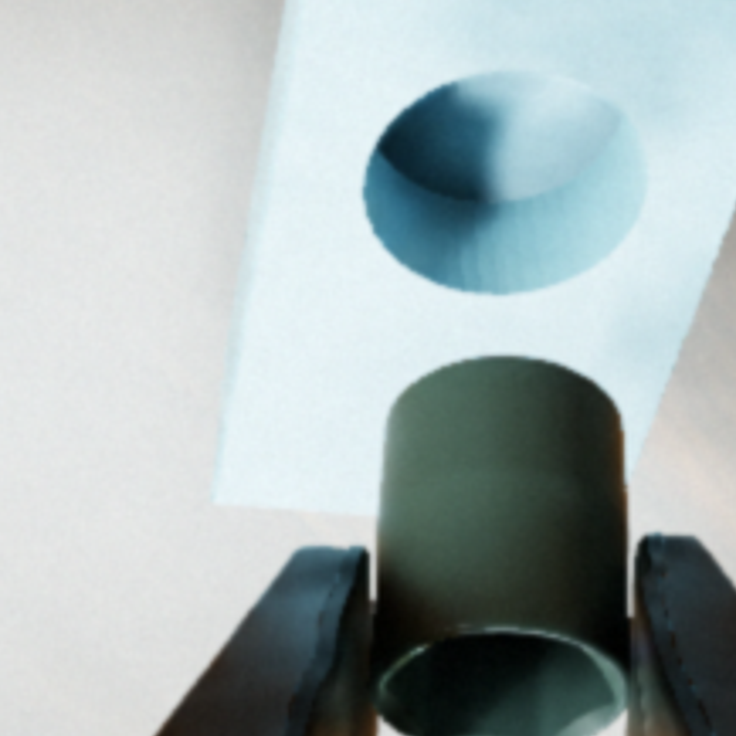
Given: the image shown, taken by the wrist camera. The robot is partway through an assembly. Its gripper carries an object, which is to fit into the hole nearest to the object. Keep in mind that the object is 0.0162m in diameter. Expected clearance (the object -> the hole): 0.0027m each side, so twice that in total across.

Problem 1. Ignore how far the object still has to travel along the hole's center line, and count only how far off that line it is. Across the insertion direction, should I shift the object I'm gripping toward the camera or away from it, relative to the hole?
I should shift it toward the camera.
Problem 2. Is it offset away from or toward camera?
Away
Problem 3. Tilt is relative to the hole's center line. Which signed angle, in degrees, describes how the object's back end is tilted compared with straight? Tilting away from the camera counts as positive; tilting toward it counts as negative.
+5°
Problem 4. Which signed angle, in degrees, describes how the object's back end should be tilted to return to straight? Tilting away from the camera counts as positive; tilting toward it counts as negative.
-5°
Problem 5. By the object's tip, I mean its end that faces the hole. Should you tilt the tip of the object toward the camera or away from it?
away
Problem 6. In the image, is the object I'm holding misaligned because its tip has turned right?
Yes
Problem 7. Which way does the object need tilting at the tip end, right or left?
Left
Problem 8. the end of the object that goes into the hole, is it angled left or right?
right
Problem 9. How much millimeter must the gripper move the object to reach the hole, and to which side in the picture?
2.1 mm to the right
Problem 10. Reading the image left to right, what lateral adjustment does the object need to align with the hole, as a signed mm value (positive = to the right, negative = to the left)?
+2.1 mm
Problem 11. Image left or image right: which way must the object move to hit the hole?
Image right
